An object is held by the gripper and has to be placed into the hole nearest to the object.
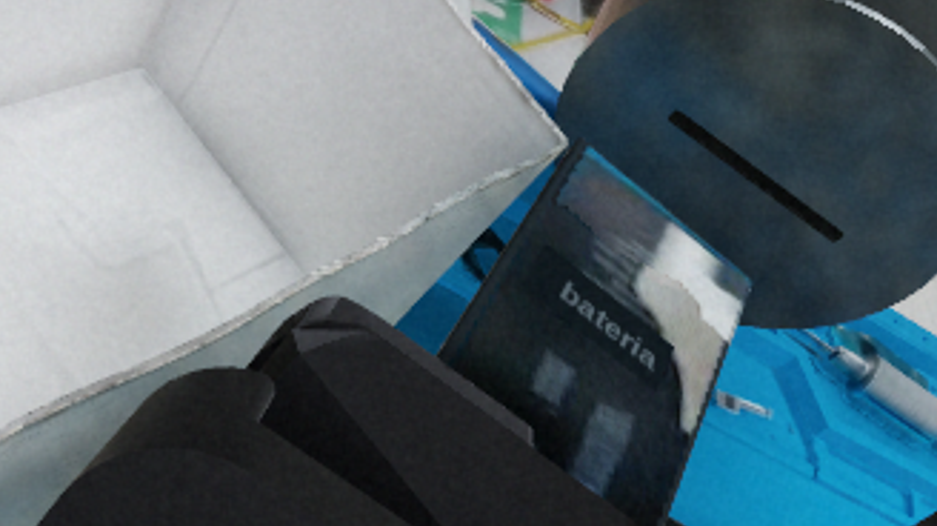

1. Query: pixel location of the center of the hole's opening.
(757, 177)

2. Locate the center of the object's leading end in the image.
(665, 211)

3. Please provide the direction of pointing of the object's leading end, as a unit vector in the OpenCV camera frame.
[0.32, -0.61, 0.73]

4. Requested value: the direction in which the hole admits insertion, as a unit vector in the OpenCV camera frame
[0.24, -0.66, 0.71]

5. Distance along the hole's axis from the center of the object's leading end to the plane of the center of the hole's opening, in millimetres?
22.6 mm

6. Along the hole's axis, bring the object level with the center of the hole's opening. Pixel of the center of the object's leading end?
(686, 147)

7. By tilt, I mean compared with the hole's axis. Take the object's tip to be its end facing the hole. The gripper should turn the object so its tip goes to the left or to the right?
So the tip goes to the left.

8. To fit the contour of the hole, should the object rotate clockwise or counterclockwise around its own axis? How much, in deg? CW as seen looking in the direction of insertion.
counterclockwise, 1 degree

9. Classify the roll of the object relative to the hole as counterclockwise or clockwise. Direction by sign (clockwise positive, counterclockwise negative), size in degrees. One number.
1

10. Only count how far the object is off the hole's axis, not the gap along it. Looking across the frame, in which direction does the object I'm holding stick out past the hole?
To the left.

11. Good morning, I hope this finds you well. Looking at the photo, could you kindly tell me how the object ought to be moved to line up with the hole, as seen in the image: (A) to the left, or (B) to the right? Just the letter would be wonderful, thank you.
B

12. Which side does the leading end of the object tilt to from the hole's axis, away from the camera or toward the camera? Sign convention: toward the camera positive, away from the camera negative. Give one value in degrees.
-2

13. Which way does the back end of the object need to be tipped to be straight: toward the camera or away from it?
The back end needs to be tipped away from the camera.

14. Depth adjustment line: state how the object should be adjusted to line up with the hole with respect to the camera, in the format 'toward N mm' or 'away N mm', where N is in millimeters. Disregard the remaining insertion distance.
away 2.8 mm

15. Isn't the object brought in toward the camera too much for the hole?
Yes
